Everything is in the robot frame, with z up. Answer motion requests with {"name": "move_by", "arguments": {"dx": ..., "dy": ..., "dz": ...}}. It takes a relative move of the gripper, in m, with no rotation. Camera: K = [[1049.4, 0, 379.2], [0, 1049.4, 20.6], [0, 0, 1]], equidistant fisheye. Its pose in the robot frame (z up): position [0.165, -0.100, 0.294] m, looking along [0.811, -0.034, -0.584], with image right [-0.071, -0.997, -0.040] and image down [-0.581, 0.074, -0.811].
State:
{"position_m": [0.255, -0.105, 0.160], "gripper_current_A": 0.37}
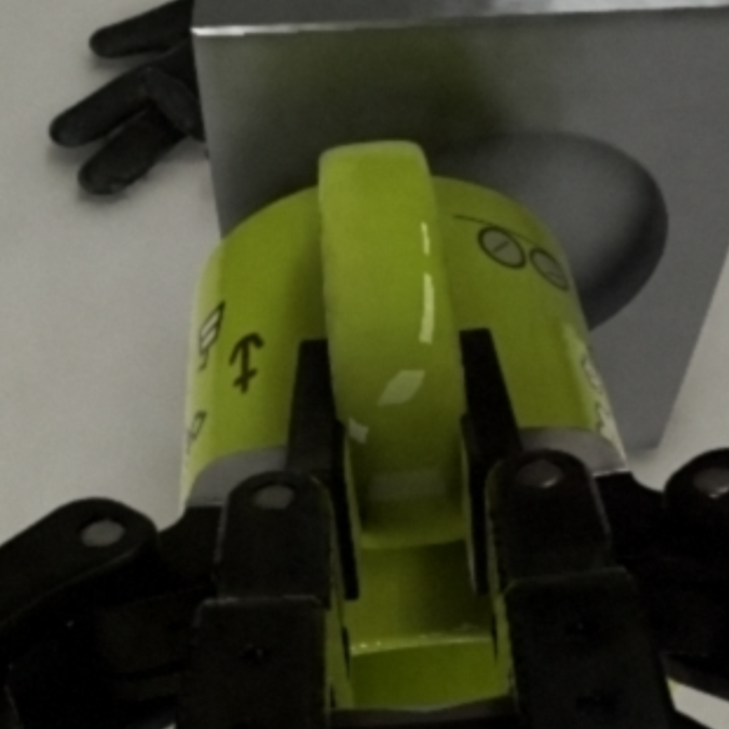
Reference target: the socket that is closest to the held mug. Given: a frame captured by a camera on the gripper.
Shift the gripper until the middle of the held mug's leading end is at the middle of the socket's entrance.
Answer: {"name": "move_by", "arguments": {"dx": 0.019, "dy": -0.028, "dz": -0.008}}
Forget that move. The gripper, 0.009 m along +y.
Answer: {"name": "move_by", "arguments": {"dx": 0.000, "dy": 0.009, "dz": 0.000}}
